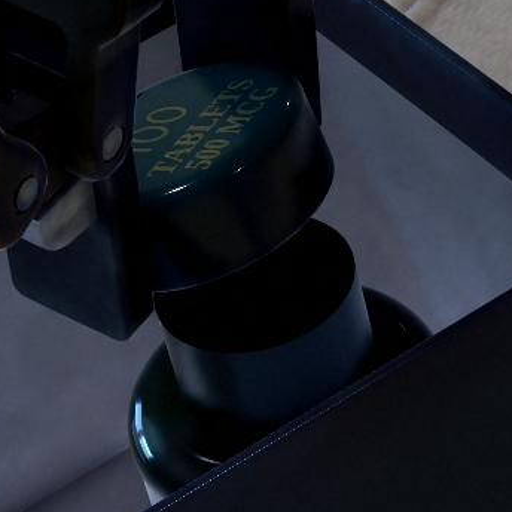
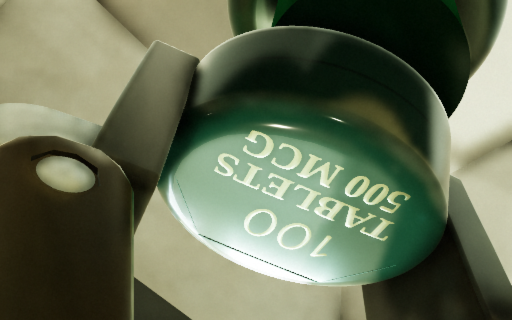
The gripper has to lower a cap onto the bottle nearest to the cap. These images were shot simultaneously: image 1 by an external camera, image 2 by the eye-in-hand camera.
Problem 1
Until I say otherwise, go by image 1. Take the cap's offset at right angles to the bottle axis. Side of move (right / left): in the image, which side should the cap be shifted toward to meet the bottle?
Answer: Right
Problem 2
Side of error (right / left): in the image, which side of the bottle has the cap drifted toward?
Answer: Left
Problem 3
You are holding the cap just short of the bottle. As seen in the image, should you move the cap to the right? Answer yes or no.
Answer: Yes
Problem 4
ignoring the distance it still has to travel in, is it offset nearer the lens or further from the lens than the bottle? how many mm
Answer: further from the lens, 9 mm
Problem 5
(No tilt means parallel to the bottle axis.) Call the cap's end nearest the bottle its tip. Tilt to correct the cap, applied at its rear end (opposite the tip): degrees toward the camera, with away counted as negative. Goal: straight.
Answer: 12°
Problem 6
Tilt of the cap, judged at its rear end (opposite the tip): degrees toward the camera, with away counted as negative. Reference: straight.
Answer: -12°
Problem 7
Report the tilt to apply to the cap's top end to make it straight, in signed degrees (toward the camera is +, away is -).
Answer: +12°
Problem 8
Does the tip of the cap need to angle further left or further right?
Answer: Further left
